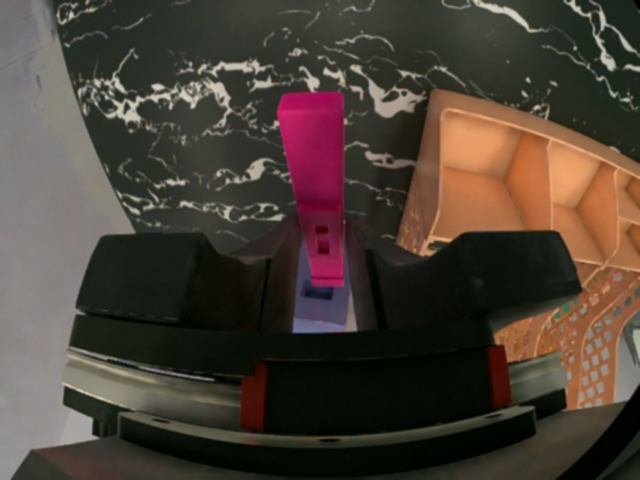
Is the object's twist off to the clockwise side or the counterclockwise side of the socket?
counterclockwise

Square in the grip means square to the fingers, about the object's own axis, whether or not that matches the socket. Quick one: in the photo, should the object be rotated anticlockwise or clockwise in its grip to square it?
It should be rotated anticlockwise in its grip.

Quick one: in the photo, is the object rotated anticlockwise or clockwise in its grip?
It's rotated clockwise in its grip.

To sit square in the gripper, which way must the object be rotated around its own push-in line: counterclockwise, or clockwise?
It must be rotated counterclockwise, by 4 degrees.

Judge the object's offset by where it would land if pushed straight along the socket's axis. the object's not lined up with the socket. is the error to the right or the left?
to the right

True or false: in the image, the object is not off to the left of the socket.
True

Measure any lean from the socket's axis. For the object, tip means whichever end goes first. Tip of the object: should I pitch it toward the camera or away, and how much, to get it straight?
Toward, 13°

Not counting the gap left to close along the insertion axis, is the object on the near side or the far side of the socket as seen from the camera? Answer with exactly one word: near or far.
near

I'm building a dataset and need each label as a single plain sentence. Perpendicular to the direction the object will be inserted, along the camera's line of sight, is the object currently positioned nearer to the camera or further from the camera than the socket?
It is positioned nearer to the camera.

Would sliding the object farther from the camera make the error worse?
No
